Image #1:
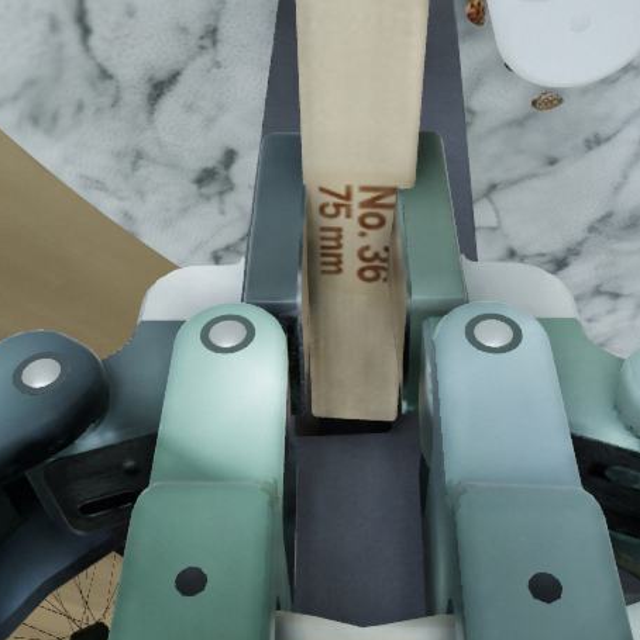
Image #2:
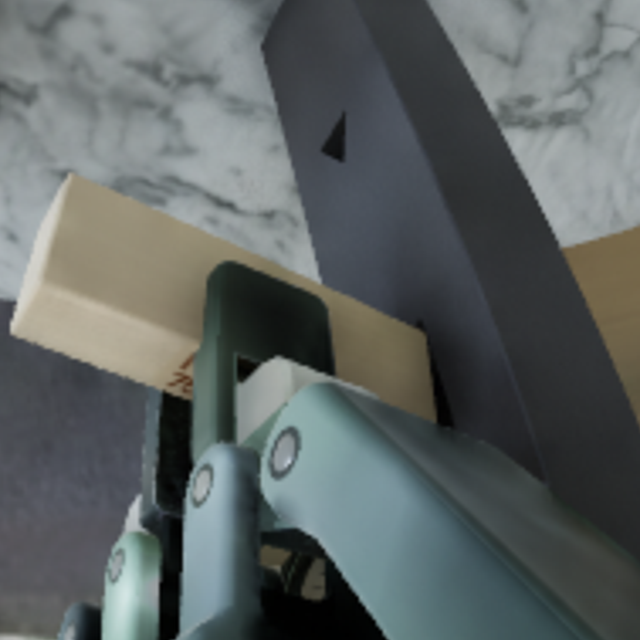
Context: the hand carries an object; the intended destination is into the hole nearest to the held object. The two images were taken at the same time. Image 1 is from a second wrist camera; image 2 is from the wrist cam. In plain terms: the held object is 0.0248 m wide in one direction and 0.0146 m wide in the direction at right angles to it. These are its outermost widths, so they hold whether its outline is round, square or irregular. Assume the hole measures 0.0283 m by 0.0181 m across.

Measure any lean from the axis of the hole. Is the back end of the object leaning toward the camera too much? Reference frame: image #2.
Yes
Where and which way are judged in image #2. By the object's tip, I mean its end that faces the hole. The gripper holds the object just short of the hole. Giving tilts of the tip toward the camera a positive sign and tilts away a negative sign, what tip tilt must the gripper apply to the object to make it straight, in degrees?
+1.9°
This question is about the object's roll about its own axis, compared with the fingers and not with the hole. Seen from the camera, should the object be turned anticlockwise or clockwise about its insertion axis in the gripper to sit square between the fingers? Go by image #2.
Anticlockwise
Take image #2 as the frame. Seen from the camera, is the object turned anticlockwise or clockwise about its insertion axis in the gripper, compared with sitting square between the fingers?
Clockwise
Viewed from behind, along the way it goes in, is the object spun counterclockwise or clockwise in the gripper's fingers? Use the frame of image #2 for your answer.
clockwise
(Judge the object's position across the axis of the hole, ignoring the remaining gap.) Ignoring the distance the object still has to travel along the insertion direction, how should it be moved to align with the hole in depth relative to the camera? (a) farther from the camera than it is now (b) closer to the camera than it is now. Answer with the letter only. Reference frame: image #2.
a
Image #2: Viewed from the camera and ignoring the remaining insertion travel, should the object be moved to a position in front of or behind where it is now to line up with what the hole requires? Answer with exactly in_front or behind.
behind
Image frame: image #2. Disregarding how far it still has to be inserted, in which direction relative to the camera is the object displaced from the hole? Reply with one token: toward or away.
toward
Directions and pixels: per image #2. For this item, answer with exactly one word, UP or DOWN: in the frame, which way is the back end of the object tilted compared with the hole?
UP
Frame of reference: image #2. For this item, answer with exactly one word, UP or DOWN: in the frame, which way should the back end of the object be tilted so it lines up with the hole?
DOWN
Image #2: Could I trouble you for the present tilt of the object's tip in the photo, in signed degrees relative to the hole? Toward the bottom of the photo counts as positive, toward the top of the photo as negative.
+13.2°
